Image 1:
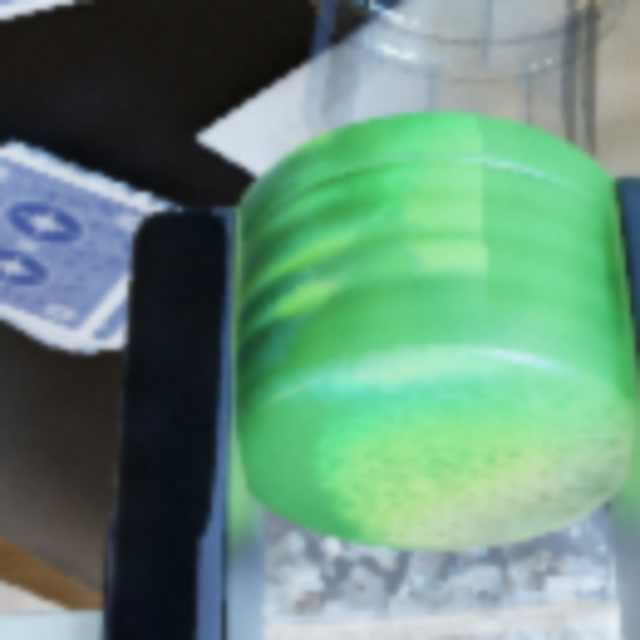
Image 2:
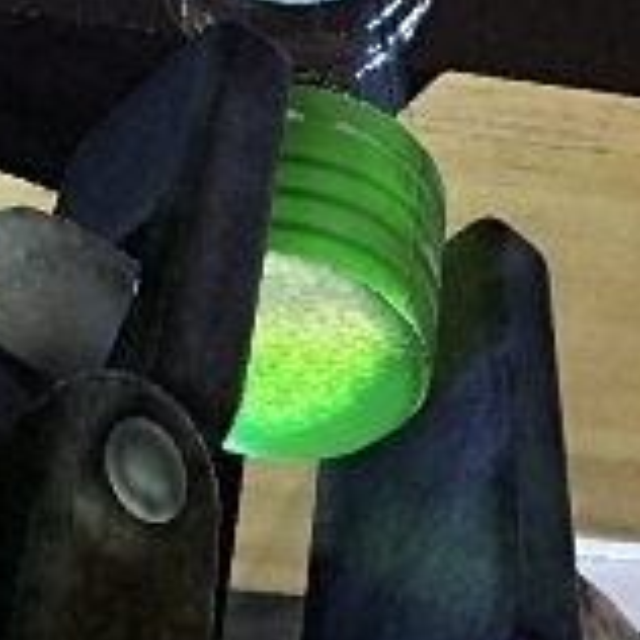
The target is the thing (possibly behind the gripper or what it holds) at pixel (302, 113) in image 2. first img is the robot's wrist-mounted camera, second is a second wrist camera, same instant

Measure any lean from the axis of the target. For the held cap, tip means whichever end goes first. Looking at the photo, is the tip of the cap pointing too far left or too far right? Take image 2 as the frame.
It's pointing too far right.

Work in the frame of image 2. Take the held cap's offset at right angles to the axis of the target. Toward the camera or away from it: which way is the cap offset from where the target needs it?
Away

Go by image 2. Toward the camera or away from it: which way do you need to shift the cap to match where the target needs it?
Toward
